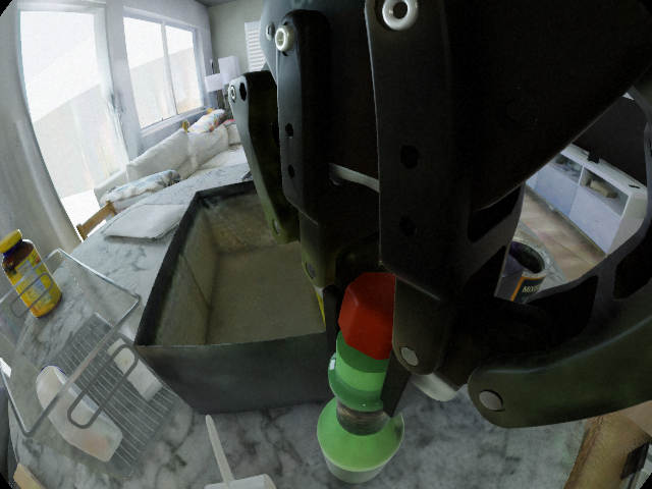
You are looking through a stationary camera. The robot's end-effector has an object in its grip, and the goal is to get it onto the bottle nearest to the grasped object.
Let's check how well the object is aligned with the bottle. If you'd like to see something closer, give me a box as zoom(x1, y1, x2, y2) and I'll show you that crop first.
zoom(320, 250, 480, 410)
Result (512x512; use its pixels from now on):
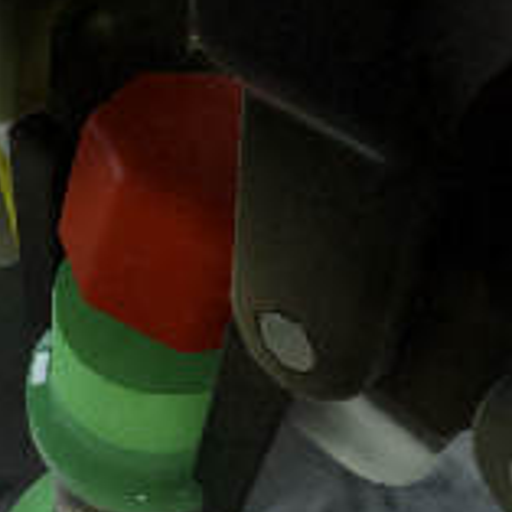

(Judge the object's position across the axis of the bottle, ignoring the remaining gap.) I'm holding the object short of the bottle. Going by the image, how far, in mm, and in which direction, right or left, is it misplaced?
1 mm, right

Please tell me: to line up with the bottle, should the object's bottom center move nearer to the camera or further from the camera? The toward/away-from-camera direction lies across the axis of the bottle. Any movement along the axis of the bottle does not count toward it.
nearer

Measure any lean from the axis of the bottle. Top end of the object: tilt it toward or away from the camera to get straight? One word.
toward

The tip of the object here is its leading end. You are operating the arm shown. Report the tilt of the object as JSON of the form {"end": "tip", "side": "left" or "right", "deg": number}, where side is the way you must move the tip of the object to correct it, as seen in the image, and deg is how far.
{"end": "tip", "side": "right", "deg": 10}

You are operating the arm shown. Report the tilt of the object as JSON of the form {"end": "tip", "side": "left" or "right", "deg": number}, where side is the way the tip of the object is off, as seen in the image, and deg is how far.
{"end": "tip", "side": "left", "deg": 10}
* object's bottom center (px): (187, 256)
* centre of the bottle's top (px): (168, 295)
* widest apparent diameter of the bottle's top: 231 px
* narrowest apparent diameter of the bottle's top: 189 px
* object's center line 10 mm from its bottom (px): (216, 170)
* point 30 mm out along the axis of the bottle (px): (191, 47)
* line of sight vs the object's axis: 51°
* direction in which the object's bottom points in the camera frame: [-0.15, 0.90, 0.41]
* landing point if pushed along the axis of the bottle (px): (184, 279)
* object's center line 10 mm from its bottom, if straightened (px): (195, 183)
